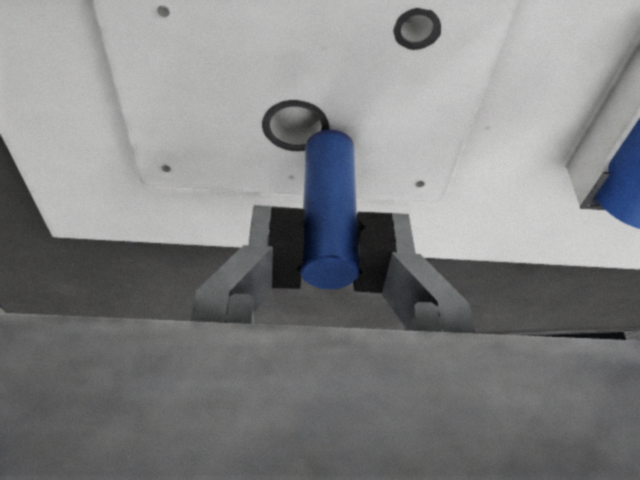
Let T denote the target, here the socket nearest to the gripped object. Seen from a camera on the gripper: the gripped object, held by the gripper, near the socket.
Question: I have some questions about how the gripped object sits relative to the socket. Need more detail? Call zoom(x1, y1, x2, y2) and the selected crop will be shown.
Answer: zoom(220, 60, 470, 310)
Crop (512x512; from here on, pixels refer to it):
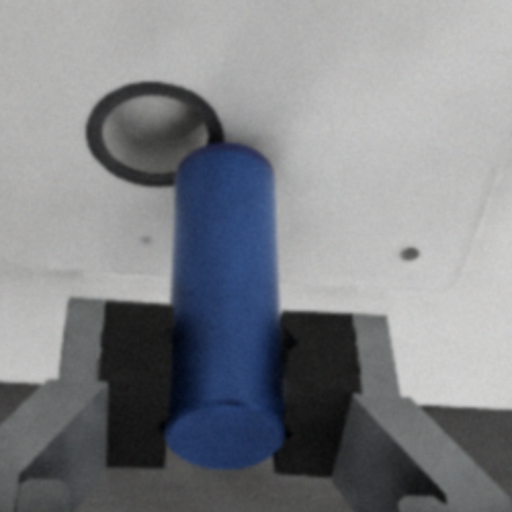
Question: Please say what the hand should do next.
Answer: Shift the gripped object 11.3 mm left and 5.5 mm to the near side. Then guide it straight in.
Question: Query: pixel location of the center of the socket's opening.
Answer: (155, 137)
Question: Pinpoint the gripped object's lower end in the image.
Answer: (225, 178)
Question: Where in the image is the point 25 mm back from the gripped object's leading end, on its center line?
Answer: (225, 295)
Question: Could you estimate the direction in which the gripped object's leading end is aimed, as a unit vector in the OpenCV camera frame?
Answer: [0.01, -0.79, 0.62]
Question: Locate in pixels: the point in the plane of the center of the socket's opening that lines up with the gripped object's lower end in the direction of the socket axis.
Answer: (225, 165)
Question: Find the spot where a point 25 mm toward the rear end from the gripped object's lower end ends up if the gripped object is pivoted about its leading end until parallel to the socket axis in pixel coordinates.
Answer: (224, 298)
